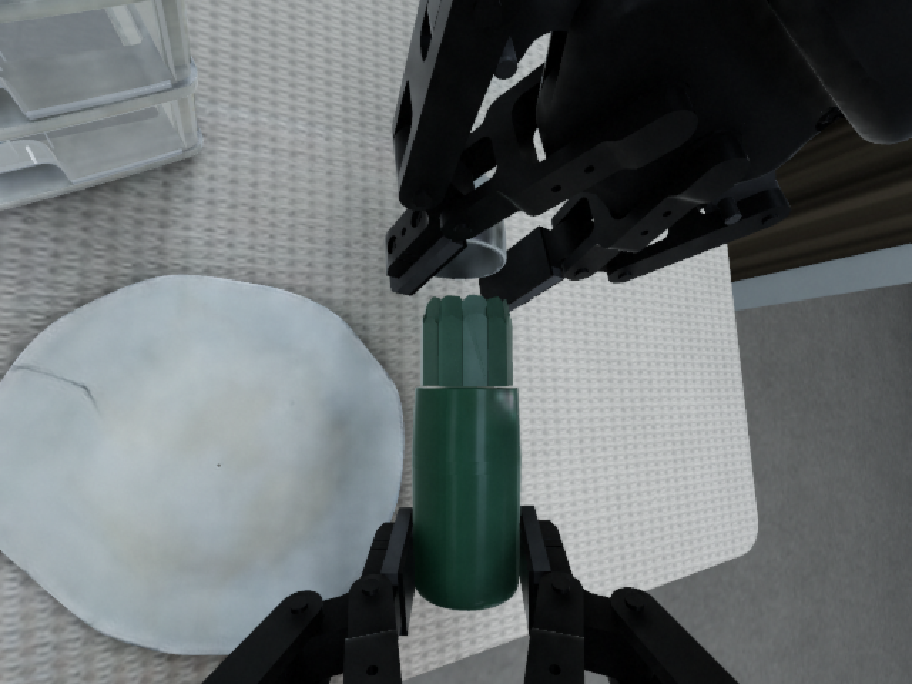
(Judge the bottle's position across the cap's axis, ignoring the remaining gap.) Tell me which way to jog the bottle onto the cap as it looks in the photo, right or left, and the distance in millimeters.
Left, 3.7 millimeters
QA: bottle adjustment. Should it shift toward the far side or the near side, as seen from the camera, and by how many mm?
Far side, 9.1 mm
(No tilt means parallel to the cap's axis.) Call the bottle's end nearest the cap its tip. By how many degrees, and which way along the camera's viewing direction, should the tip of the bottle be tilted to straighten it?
9.6° away from the camera
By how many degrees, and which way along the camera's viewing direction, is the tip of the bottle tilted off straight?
9.6° toward the camera
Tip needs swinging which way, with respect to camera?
Away from the camera.
